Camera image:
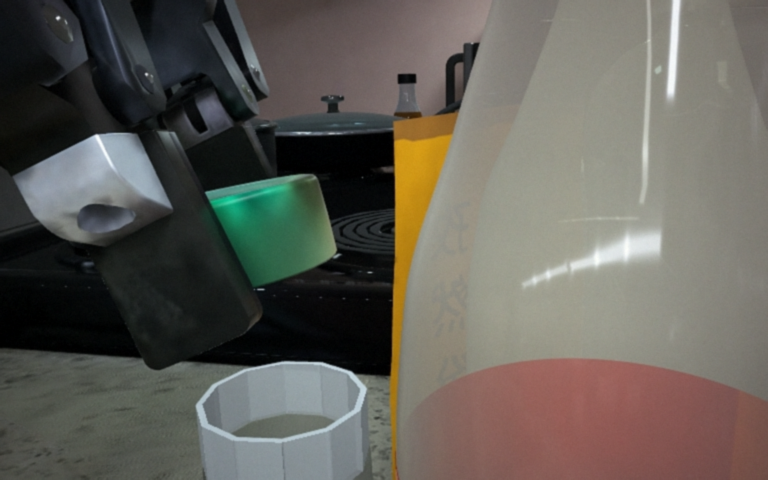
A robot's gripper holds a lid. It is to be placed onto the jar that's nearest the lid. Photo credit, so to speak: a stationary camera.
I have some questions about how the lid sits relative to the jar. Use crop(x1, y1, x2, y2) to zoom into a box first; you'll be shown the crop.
crop(20, 90, 410, 480)
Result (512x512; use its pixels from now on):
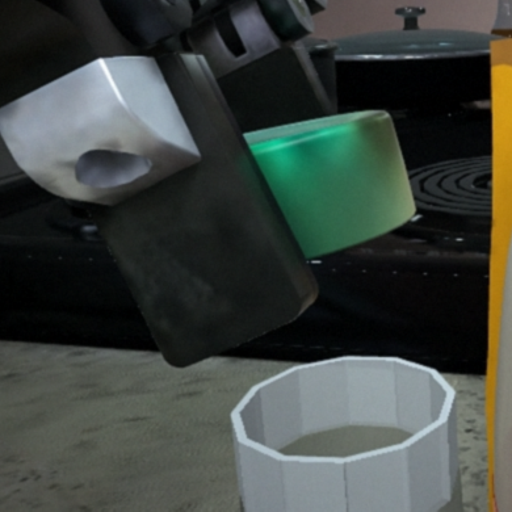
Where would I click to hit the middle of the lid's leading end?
(289, 241)
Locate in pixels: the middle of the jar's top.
(345, 402)
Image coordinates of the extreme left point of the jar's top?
(231, 417)
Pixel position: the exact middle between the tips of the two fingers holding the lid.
(299, 292)
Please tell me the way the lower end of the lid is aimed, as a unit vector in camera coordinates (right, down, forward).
[0.22, 0.96, 0.16]
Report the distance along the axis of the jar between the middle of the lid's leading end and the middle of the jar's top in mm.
27.2 mm
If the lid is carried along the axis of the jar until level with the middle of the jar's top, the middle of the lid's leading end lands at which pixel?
(303, 394)
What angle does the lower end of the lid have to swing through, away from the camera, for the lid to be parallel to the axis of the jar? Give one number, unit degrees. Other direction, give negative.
+6.5
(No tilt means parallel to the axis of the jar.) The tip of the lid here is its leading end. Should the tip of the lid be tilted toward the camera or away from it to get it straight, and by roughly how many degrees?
Away from the camera, 6.5°
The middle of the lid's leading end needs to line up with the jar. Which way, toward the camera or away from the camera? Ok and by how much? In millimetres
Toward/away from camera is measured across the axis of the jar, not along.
4.7 mm toward
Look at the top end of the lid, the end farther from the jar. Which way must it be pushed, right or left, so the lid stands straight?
Right
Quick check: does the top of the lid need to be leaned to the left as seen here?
No.
